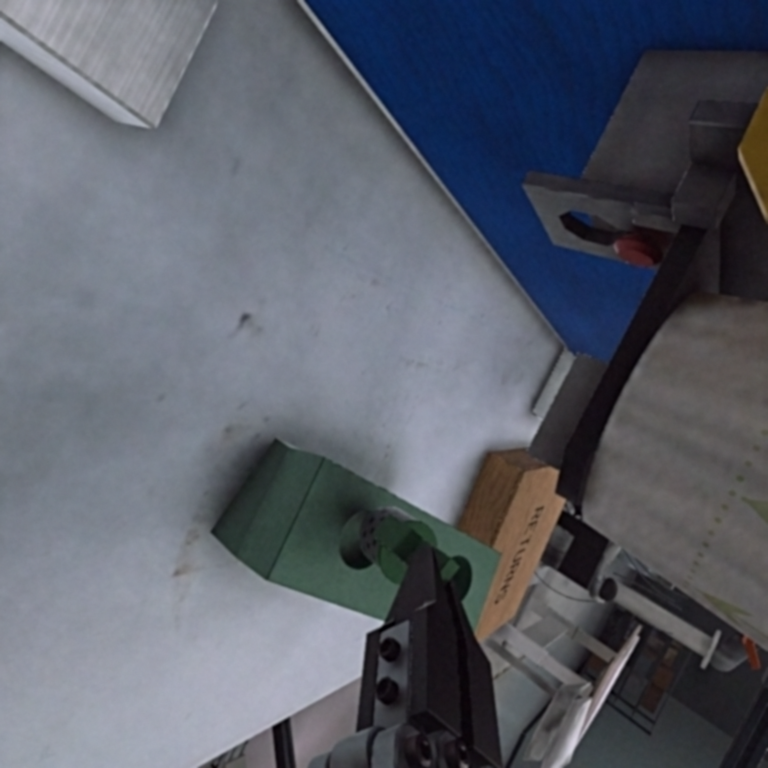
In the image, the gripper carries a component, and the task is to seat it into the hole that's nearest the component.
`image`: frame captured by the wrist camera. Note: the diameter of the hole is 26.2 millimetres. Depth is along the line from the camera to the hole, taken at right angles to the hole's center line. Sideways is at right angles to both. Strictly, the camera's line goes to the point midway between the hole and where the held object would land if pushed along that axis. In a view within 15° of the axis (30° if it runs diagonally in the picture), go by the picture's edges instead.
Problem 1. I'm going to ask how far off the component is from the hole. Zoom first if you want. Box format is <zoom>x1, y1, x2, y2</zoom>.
<zoom>240, 330, 580, 670</zoom>
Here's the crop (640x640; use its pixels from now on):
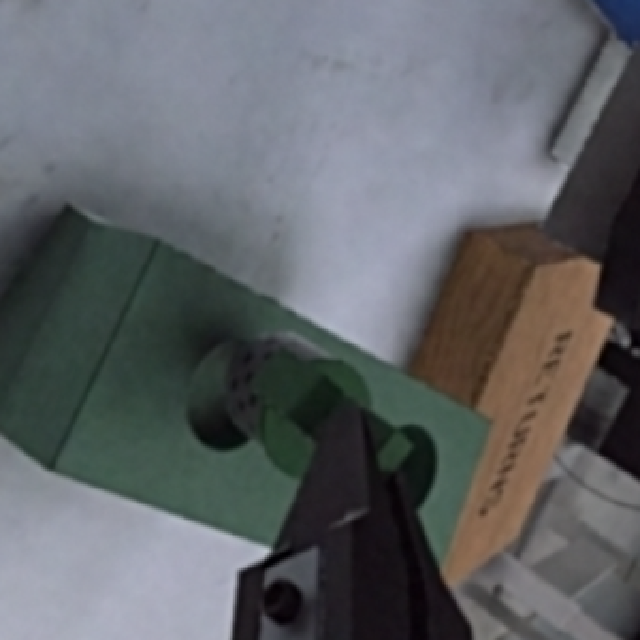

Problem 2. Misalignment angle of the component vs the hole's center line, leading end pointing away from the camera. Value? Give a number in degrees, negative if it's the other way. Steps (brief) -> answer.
Leading end at (264, 377)
50 mm back along its center line: (375, 463)
If it were straight, that would be at (424, 442)
The difference has a component of 33.4 px closer to the camera
At about 3.66 px/mm, that's 33.4 / 3.66 = 9.1 mm
Its rear end leans asin(9.1 / 50) = 10° that way, so its leading end points farther from the camera
Final answer: 10

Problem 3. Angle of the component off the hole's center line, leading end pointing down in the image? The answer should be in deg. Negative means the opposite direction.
-8

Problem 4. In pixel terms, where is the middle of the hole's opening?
(233, 395)

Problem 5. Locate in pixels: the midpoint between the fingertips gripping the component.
(355, 407)

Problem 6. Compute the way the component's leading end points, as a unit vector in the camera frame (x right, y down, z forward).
[-0.41, -0.06, 0.91]

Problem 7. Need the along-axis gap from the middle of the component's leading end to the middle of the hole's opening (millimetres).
9.8 mm

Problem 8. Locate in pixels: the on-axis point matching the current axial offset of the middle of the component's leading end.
(258, 406)

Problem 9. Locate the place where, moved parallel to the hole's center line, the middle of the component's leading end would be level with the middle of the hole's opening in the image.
(239, 366)
